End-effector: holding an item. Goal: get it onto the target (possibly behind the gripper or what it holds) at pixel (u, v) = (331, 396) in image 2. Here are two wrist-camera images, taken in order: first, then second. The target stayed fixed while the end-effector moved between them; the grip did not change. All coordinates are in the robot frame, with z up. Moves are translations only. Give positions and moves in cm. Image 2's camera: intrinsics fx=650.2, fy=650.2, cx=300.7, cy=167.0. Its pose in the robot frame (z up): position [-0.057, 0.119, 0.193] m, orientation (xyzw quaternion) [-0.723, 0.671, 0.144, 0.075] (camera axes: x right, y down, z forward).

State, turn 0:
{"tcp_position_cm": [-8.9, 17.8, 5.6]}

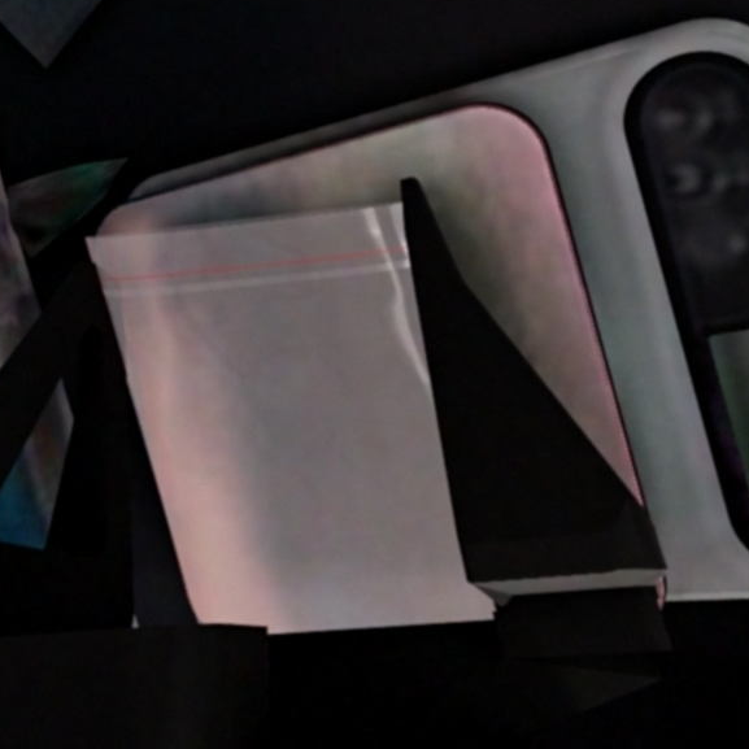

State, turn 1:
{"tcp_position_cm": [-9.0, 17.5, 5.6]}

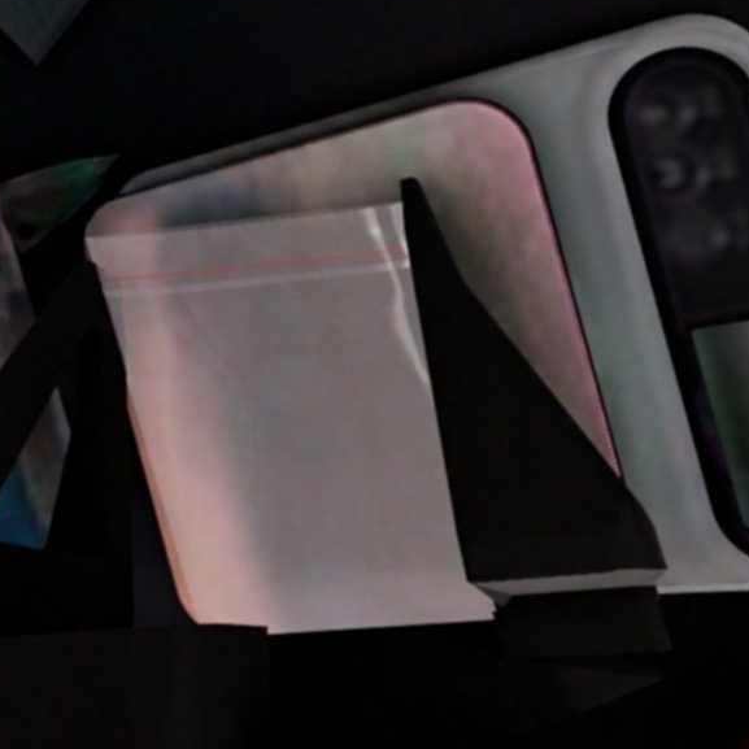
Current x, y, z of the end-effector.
[-9.0, 17.5, 5.6]
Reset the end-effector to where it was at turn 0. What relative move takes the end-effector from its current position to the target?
[0.1, 0.3, 0.0]
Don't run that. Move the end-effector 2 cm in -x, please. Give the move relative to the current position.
[-2.0, 0.0, 0.0]
